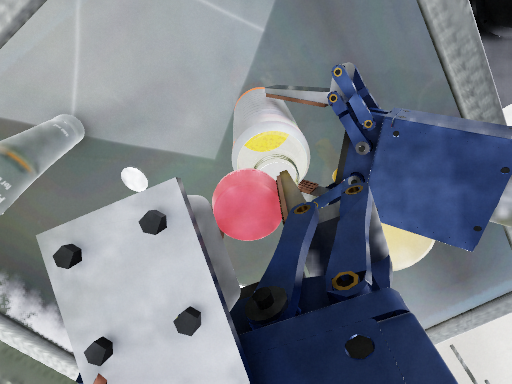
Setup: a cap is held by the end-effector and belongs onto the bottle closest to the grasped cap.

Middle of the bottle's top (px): (276, 182)
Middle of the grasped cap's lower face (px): (247, 196)
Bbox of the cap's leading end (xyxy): [214, 167, 279, 223]
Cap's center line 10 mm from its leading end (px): (248, 205)
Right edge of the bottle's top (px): (299, 178)
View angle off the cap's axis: 30°
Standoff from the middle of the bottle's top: 25.8 mm
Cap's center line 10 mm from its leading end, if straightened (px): (248, 205)
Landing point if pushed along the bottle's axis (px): (246, 176)

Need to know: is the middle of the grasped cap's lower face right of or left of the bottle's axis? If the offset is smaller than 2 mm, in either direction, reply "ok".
Left

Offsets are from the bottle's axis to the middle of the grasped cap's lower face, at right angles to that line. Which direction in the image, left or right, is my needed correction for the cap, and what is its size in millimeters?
Right, 18.6 mm

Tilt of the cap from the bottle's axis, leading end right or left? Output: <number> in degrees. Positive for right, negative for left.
0

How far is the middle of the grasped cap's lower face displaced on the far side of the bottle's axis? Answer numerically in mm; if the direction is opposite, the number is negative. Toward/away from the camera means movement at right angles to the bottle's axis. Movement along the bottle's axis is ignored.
-7.0

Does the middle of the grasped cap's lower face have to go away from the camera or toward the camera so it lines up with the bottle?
Away
